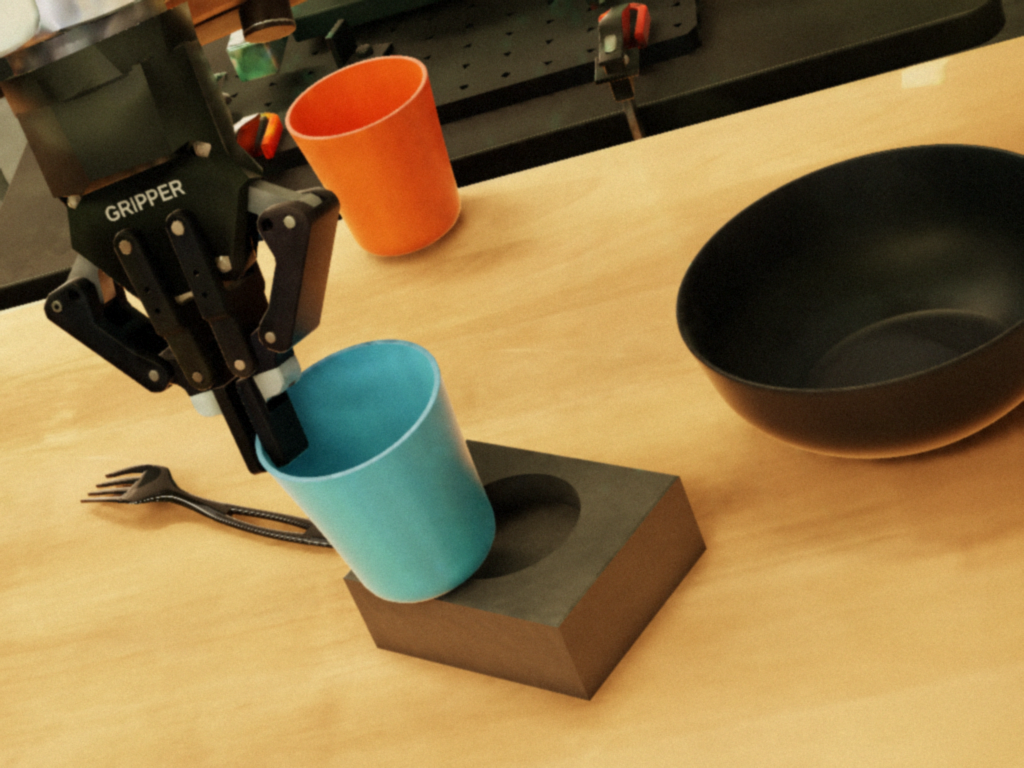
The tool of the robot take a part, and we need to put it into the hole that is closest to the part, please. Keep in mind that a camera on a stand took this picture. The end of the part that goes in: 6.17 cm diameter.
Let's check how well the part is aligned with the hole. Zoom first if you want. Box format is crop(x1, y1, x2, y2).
crop(260, 298, 730, 768)
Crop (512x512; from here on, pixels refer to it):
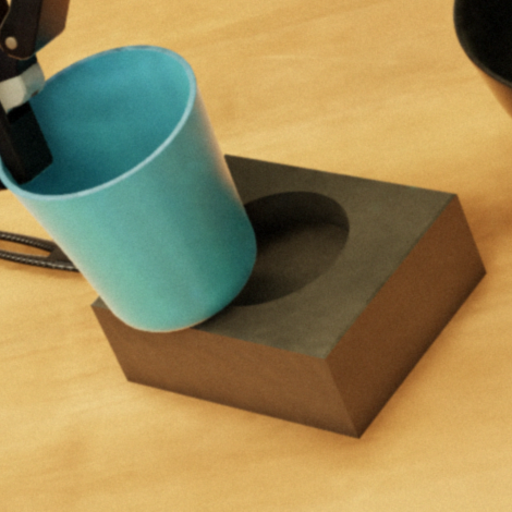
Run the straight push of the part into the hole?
Not yet. Tilt the part's upper end 4 degrees to the right and 3 degrees further from the camera, pivoting on its leading end. Move the part 31.7 mm to the right and 1.9 mm further from the camera. Then push it straight in.
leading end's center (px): (188,279)
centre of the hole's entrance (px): (267,247)
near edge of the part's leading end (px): (206,322)
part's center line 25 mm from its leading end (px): (161,233)
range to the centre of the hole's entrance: 97.8 cm
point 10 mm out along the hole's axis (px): (258,227)
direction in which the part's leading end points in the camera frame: [0.38, 0.72, 0.59]
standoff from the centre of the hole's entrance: 2.8 mm
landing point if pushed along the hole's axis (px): (190,285)
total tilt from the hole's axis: 5 degrees
